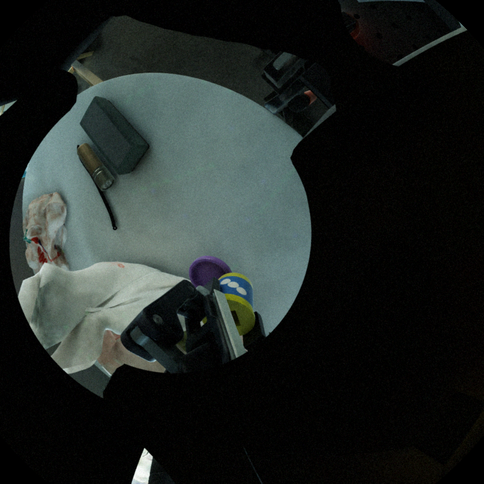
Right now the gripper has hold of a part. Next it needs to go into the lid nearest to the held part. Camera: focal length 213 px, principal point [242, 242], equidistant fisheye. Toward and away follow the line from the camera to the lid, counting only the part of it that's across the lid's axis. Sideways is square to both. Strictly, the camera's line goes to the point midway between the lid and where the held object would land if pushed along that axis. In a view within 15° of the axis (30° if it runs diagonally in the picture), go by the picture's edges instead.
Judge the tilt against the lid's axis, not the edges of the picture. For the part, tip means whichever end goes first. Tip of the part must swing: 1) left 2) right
2
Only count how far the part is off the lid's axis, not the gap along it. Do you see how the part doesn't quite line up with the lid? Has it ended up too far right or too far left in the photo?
It's ended up too far right.
